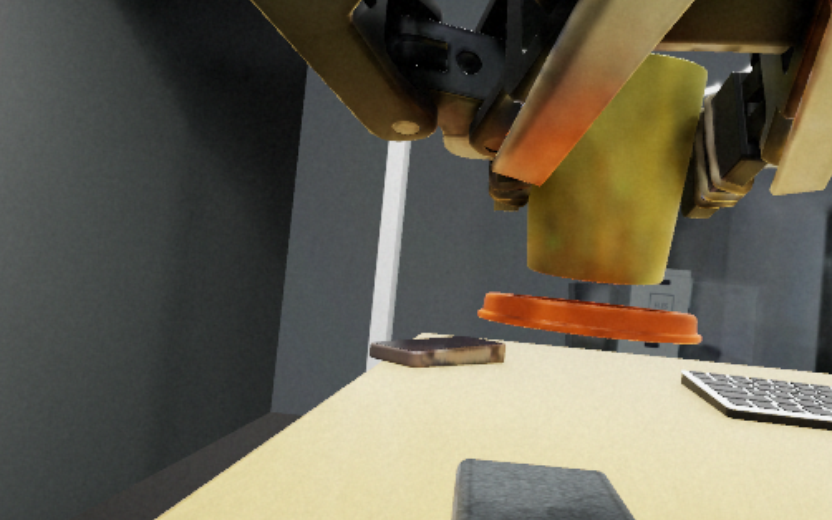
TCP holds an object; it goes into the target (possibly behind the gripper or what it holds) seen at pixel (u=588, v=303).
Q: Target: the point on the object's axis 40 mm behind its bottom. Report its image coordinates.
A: (610, 125)

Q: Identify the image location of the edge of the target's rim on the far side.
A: (588, 302)

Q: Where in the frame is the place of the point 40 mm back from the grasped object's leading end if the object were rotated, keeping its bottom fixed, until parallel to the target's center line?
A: (606, 129)

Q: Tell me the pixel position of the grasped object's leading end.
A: (593, 274)

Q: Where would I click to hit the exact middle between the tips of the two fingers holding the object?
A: (601, 183)

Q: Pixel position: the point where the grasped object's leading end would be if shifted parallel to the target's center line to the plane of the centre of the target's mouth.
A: (590, 302)

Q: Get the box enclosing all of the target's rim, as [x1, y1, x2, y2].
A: [508, 295, 674, 312]

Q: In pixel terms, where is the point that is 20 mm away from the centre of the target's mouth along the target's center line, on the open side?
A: (595, 221)

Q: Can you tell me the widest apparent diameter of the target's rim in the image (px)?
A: 167 px

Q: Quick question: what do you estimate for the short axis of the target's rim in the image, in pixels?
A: 4 px

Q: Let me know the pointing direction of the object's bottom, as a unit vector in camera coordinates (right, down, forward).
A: [-0.09, 0.99, 0.10]

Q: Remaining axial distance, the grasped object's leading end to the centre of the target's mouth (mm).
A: 8 mm

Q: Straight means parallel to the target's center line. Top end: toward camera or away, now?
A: toward

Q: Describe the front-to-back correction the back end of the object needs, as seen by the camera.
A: Leaning away from the camera
